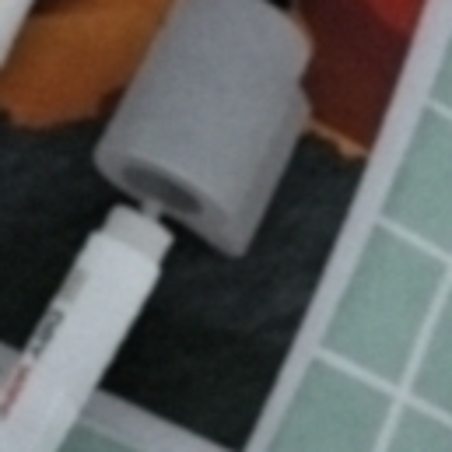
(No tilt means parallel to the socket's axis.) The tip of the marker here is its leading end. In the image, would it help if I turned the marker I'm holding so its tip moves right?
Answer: No
